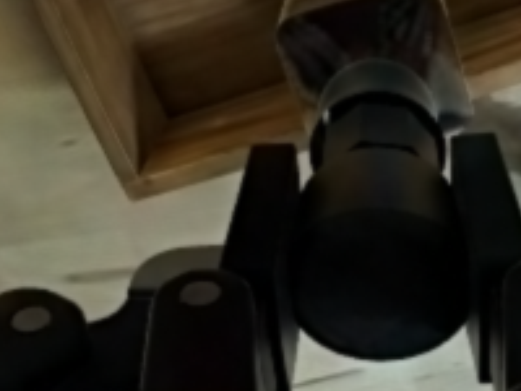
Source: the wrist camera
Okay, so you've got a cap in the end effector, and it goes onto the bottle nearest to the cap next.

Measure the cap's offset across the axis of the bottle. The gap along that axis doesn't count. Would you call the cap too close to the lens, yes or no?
Yes
